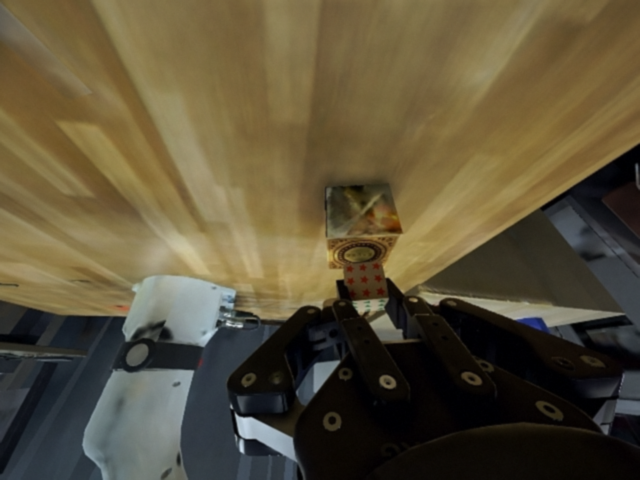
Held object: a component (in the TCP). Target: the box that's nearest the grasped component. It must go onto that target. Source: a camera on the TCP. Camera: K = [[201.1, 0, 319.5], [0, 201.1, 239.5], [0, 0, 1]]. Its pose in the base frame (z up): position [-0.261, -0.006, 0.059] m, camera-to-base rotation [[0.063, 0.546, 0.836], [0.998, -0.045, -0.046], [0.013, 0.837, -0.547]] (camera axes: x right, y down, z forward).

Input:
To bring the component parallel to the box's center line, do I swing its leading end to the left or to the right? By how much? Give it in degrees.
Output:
1° right
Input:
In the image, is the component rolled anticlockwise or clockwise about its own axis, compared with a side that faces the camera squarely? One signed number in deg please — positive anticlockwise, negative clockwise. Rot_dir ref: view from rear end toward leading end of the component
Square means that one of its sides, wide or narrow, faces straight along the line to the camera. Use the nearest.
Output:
-3
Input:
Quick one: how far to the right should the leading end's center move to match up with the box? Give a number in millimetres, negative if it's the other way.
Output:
-0.8
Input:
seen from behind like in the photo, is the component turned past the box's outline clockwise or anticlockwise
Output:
anticlockwise
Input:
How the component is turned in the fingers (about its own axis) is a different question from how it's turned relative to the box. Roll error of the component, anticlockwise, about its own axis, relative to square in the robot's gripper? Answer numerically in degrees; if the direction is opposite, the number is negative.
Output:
+8
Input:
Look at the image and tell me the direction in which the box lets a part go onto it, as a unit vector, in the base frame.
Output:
[0.00, 0.00, -1.00]
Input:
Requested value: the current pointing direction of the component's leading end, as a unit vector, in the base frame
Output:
[0.03, -0.01, -1.00]
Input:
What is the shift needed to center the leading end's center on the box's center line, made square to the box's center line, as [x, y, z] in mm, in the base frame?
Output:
[0.1, -0.8, 0.0]
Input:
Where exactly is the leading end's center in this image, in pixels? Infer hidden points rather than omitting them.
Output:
(362, 270)
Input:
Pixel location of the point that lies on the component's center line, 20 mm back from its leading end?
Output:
(365, 293)
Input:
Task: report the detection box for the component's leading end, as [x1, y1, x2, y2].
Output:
[342, 259, 381, 279]
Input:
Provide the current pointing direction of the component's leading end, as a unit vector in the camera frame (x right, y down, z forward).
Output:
[-0.02, -0.82, 0.57]
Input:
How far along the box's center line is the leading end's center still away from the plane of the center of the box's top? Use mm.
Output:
15.2 mm
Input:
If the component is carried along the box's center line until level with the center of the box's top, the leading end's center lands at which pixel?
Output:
(360, 254)
